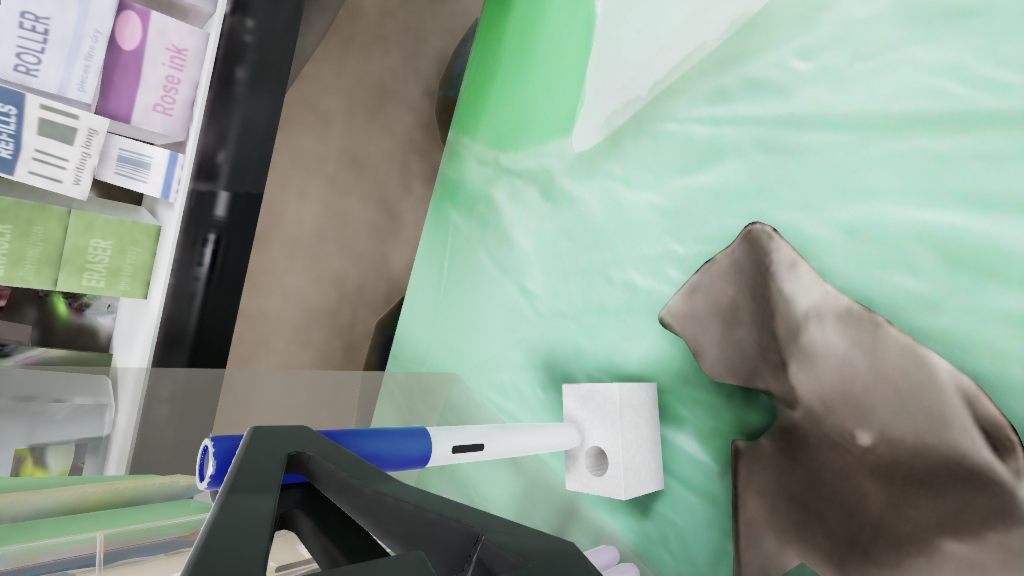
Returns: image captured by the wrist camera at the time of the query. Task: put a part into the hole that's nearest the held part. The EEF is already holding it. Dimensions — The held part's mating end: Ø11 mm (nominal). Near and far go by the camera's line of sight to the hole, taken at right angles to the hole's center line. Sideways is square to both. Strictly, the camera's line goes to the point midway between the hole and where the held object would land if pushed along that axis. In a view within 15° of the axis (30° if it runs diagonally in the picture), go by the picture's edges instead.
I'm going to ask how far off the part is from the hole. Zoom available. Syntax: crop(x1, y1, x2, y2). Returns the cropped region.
crop(490, 370, 620, 500)
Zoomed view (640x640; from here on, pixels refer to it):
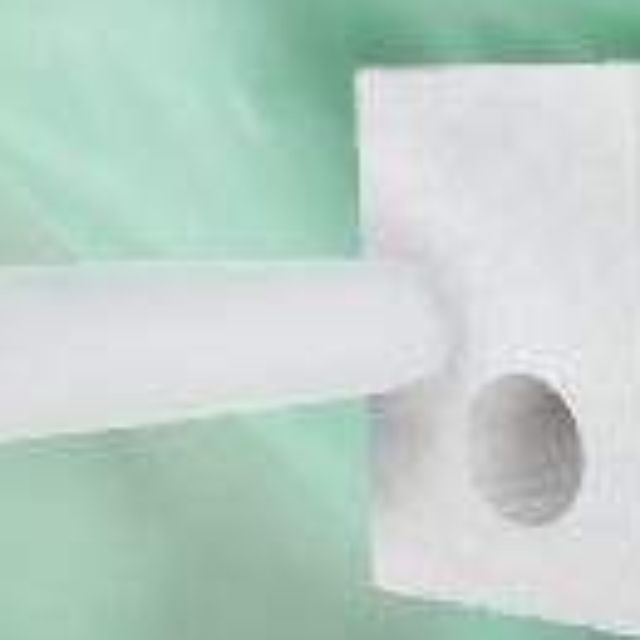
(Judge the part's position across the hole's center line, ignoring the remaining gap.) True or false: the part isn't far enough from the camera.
False
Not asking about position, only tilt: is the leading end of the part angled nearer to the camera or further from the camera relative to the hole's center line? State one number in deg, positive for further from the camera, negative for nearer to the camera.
+2
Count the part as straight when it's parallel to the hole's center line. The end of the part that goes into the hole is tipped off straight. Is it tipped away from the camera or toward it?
away
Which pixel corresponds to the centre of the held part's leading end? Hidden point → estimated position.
[420, 321]
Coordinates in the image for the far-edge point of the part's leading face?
[379, 328]
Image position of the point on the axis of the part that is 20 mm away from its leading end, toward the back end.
[271, 332]
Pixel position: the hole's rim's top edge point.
[508, 371]
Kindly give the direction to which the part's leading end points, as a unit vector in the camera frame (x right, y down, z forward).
[0.70, 0.17, 0.70]
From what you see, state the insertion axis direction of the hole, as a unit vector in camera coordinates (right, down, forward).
[0.72, 0.13, 0.68]
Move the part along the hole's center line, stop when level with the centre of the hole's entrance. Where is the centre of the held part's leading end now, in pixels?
[430, 320]
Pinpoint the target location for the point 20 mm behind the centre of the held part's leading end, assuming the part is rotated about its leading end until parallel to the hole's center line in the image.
[264, 340]
